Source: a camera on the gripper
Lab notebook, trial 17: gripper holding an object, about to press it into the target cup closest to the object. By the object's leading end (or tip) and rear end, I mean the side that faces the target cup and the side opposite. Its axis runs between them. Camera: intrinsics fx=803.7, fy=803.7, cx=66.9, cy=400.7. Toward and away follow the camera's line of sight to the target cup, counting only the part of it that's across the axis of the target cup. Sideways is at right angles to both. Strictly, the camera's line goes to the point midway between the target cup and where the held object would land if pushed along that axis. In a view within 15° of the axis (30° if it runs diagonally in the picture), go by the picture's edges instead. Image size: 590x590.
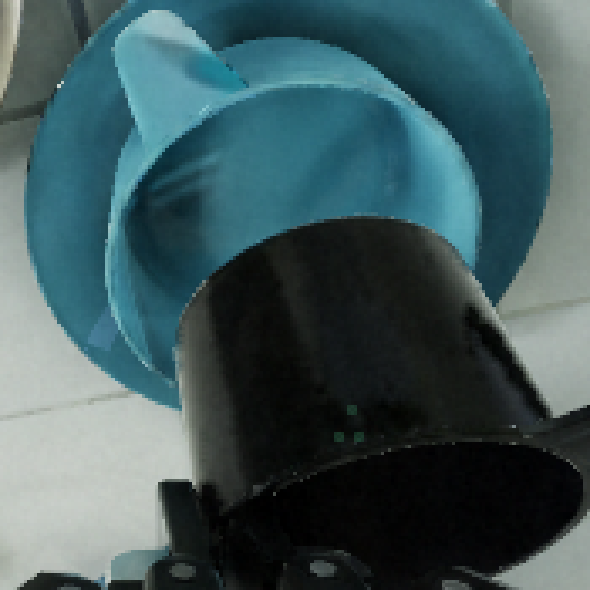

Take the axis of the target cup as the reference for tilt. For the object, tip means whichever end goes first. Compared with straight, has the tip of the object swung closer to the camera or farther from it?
closer

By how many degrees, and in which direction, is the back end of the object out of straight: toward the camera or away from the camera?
16°, away from the camera

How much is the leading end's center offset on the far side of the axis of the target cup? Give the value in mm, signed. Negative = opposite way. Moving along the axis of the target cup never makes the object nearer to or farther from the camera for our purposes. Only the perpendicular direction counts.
7.4
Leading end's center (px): x=313, y=319
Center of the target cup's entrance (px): x=288, y=268
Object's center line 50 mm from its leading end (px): x=373, y=496
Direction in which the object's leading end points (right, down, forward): [-0.07, -0.80, 0.59]
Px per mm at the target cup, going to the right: 4.1
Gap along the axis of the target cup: 14.8 mm
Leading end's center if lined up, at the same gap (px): x=298, y=298
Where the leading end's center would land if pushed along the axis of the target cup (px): x=302, y=288
